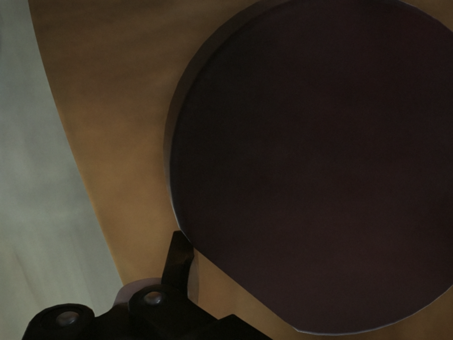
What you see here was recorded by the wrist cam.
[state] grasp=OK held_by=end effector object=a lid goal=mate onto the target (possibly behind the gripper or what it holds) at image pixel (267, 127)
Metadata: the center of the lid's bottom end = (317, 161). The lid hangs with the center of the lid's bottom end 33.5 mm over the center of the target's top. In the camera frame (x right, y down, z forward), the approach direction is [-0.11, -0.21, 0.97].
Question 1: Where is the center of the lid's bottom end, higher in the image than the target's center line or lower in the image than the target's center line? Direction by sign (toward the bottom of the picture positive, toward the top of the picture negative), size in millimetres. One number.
7
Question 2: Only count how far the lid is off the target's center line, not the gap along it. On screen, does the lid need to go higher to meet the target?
Yes
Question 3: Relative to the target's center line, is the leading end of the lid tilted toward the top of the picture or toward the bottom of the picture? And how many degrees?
5° up
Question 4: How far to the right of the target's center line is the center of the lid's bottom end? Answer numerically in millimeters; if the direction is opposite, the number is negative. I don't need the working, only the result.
9
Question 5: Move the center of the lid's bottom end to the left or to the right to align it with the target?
Left
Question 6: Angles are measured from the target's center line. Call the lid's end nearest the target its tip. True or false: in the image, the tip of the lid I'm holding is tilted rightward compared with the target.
True
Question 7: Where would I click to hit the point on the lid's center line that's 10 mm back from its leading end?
(325, 171)
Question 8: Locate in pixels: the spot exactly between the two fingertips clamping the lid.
(316, 235)
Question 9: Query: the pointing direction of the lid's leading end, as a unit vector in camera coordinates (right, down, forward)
[-0.03, -0.30, 0.95]
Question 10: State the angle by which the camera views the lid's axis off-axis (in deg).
21
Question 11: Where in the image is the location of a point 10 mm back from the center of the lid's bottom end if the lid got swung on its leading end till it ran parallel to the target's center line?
(328, 168)
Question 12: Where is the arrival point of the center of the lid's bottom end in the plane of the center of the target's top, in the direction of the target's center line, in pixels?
(291, 144)
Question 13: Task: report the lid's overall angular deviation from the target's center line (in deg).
7
